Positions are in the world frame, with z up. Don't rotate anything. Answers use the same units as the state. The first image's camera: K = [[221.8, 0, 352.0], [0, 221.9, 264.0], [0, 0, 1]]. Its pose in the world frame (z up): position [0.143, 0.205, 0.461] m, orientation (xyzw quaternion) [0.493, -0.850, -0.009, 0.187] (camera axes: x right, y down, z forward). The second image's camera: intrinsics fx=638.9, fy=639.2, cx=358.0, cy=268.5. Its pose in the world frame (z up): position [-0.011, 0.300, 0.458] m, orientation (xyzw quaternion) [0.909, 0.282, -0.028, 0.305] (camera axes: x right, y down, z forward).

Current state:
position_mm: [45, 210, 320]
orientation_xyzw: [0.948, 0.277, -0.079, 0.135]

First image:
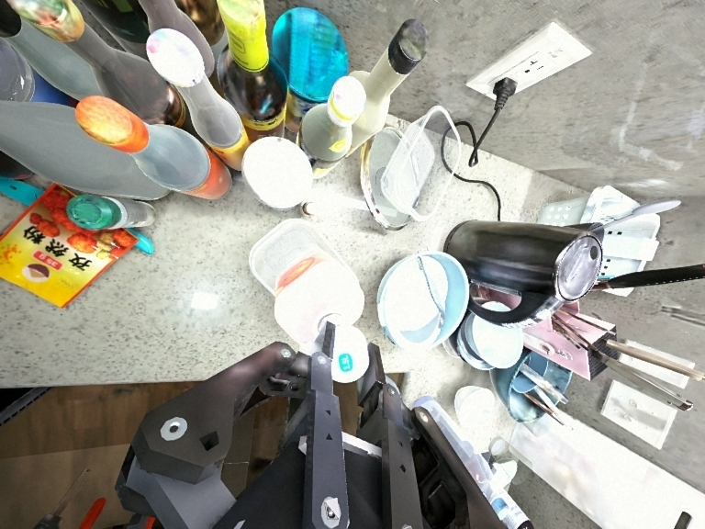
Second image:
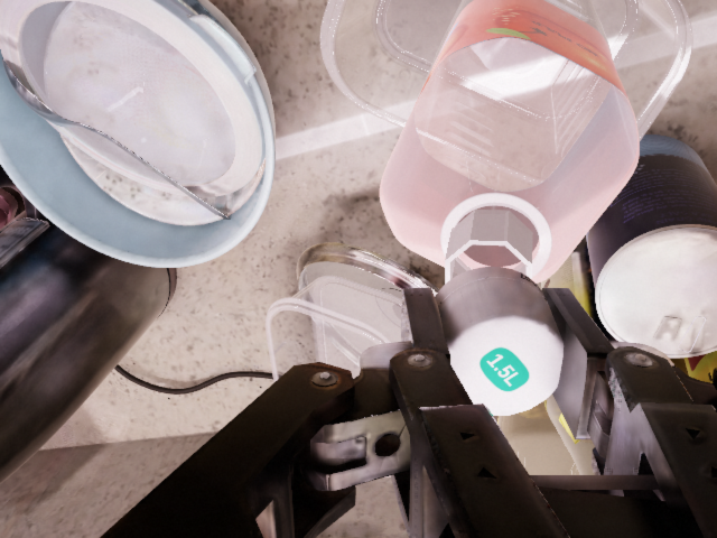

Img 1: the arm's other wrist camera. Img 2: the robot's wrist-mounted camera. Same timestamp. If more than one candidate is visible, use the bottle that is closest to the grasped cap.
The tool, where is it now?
[45, 210, 320]
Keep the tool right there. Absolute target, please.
[45, 210, 320]
